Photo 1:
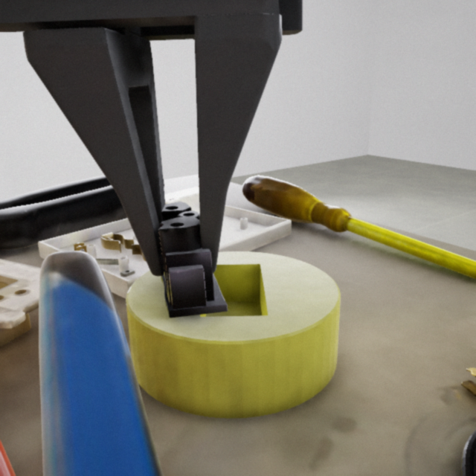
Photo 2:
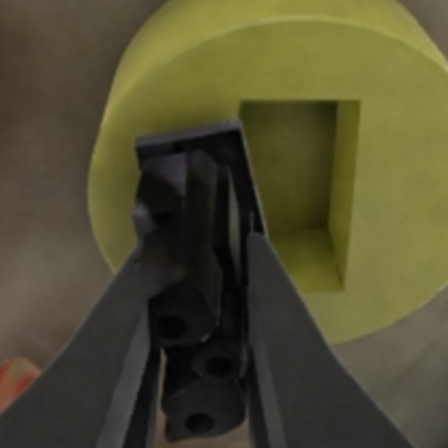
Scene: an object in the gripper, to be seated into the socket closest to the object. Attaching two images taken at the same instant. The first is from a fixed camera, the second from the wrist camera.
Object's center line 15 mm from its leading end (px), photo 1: [188, 247]
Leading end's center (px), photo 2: [211, 218]
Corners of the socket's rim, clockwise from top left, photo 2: [236, 99], [362, 99], [344, 292], [232, 294]
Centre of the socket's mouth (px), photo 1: [233, 287]
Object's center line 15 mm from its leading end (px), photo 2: [211, 290]
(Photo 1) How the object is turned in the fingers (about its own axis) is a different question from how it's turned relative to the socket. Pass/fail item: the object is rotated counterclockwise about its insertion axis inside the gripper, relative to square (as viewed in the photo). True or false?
True
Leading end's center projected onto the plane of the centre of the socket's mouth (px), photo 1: [190, 291]
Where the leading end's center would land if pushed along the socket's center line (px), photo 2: [210, 214]
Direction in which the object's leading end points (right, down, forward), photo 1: [0.01, 0.94, 0.33]
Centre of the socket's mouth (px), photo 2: [293, 202]
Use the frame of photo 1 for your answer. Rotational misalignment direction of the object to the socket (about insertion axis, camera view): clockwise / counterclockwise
counterclockwise
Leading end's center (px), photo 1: [190, 288]
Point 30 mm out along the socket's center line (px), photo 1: [231, 204]
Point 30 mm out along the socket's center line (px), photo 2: [324, 362]
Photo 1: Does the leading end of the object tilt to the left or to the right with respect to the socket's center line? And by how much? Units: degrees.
0°
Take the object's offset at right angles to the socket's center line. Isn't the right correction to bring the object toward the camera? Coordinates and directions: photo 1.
No
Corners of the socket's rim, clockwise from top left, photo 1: [205, 264], [260, 264], [268, 315], [198, 316]
